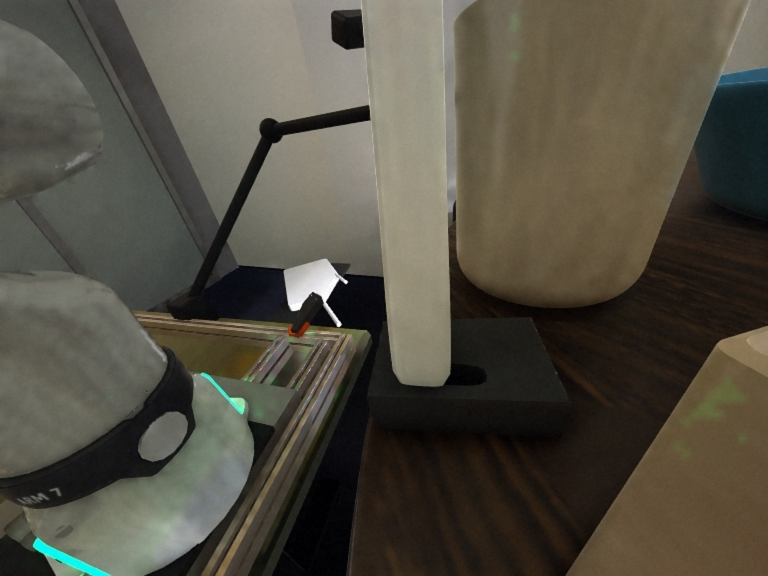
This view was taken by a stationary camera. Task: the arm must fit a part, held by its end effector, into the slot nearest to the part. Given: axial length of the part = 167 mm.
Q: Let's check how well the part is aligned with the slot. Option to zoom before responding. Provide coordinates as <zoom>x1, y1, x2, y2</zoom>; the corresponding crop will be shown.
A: <zoom>270, 230, 580, 540</zoom>
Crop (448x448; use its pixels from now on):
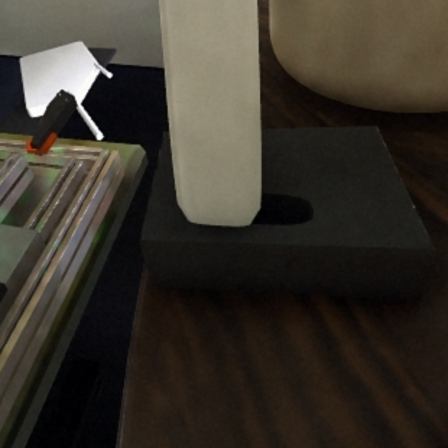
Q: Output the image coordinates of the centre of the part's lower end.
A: (219, 219)
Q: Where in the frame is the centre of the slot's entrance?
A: (259, 208)
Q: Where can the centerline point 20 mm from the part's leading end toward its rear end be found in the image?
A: (214, 142)
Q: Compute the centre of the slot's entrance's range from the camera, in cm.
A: 8.4 cm
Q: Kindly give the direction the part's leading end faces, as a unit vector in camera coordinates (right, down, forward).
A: [0.11, 0.81, 0.57]
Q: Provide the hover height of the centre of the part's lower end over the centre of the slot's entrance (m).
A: 0.0014
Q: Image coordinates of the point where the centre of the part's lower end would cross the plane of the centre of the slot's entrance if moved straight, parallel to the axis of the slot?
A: (219, 224)
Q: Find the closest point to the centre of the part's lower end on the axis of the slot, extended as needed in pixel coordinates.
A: (259, 203)
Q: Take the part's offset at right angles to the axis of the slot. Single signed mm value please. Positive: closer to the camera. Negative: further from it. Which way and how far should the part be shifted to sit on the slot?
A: -3.7
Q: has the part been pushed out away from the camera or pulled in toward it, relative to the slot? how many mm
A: pulled in toward the camera, 3.7 mm
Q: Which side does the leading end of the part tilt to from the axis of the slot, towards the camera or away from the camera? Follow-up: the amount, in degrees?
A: 3 deg away
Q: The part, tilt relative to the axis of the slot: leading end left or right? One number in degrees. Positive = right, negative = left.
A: -2
